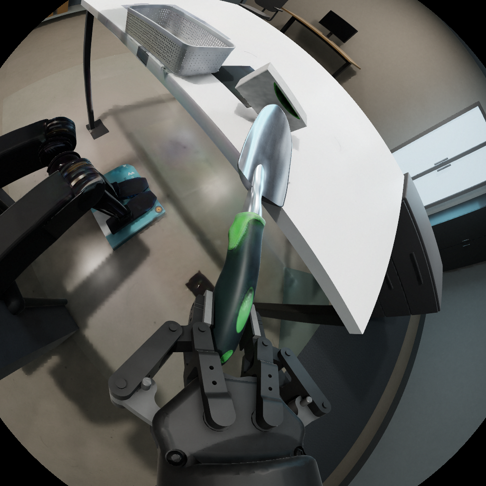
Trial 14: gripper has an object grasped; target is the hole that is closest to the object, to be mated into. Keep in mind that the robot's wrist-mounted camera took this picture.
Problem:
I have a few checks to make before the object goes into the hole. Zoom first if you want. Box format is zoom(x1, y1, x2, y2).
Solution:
zoom(160, 50, 370, 260)
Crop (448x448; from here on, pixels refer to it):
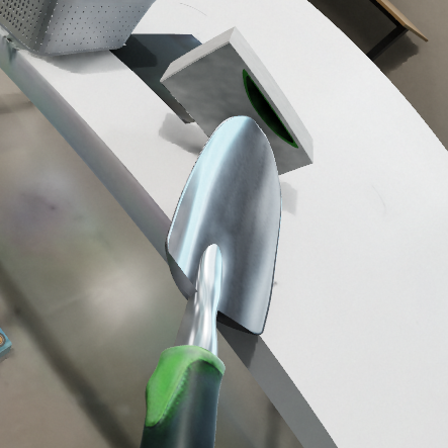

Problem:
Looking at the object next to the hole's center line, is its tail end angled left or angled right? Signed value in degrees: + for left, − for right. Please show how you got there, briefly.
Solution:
Leading end at (259, 127)
50 mm back along its center line: (242, 179)
If it were straight, that would be at (251, 171)
The difference has a component of 7.7 px left
At about 1.9 px/mm, that's 7.7 / 1.9 = 4.1 mm
Its tail end leans asin(4.1 / 50) = 5° that way, so its leading end points right
So: 5

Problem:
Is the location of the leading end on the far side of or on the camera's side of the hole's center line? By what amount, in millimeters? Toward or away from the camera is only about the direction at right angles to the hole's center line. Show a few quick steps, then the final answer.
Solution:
Leading end at (259, 127), hole at (266, 112)
Gap along the axis ≈ 11.9 mm
Pushed straight in, it lands at (260, 118)
Its miss has a component of 6.6 px away from the camera
Scale that way ≈ 1.33 px/mm
Offset = 6.6 / 1.33 = 5.0 mm
So: Far side, 5.0 mm

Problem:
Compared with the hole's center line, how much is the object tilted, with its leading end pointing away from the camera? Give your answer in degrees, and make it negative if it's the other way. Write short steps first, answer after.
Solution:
If it were straight, the object would be seen about 30° from end-on
It's seen about 38° from end-on
Its tail end leans 38 - 30 = 8° away from the camera, so its leading end points towards the camera
So: -8

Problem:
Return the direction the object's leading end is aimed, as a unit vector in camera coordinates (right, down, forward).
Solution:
[0.28, -0.93, 0.24]

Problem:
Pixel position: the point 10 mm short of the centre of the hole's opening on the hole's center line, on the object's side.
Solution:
(265, 119)
